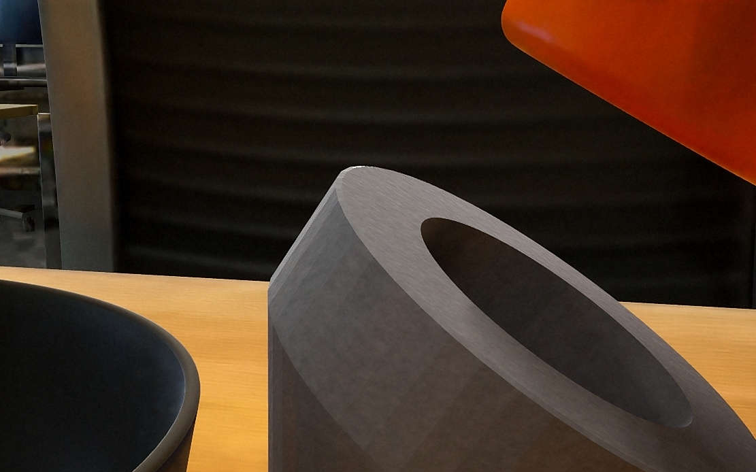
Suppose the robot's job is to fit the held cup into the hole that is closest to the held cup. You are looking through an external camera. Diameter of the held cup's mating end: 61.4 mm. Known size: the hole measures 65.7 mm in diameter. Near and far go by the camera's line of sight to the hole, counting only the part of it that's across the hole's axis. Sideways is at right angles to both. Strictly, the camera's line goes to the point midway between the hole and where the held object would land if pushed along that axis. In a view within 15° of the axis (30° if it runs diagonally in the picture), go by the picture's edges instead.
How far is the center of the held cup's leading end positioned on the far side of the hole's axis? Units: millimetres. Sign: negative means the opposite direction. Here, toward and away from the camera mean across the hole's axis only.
-23.2
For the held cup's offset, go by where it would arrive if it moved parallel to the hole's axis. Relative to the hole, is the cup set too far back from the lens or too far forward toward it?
Too far forward toward the lens, 23.2 mm.
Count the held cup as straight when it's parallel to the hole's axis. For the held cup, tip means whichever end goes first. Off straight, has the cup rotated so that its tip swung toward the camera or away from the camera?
Toward the camera
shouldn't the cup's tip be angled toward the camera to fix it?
no
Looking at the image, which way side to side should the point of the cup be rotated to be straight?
Left
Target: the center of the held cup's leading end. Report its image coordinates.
(635, 115)
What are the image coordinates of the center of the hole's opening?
(555, 314)
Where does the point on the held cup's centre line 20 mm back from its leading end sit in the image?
(703, 8)
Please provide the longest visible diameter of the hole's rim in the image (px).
335 px
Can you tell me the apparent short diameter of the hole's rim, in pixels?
77 px
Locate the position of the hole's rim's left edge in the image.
(426, 219)
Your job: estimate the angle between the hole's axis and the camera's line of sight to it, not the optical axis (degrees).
77°
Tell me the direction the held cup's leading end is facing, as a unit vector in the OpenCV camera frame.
[-0.48, 0.83, 0.29]
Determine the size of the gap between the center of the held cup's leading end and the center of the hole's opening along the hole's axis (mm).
41.8 mm
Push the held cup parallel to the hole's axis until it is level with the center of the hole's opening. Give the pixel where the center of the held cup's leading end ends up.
(492, 304)
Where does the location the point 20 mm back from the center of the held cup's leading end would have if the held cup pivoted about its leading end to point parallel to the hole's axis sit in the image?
(712, 13)
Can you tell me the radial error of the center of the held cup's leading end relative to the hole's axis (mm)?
25.6 mm
